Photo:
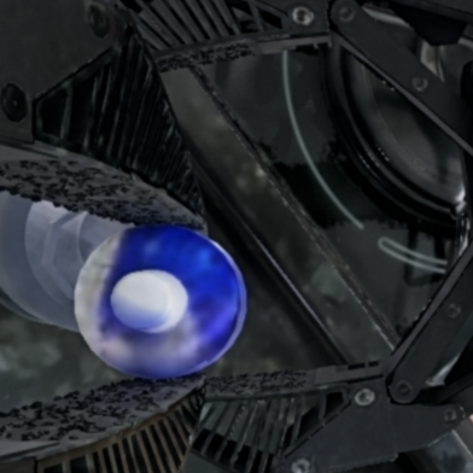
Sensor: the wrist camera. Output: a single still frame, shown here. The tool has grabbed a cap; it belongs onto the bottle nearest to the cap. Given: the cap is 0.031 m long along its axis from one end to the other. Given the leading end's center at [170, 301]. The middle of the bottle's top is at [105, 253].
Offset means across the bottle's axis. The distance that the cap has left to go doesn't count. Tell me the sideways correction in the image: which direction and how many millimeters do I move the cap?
Left, 7.9 mm
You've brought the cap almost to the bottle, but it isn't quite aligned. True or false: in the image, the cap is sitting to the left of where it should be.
False
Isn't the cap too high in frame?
No
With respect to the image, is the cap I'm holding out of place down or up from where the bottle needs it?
down
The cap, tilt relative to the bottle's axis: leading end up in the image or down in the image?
down
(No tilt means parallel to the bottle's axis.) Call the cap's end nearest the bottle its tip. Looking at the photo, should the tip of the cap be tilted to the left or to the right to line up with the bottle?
To the left.
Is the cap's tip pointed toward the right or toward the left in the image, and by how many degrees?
Toward the right, 19°
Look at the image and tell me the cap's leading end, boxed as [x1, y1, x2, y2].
[92, 228, 246, 375]
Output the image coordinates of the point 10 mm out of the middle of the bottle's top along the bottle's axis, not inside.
[111, 254]
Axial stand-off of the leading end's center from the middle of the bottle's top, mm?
Can't tell exactly when looking along the axis: probably 17 to 43 mm. A look from the side would help.
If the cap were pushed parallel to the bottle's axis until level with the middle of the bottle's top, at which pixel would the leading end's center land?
[143, 293]
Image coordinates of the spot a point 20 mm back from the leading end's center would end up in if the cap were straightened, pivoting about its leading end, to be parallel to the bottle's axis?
[191, 308]
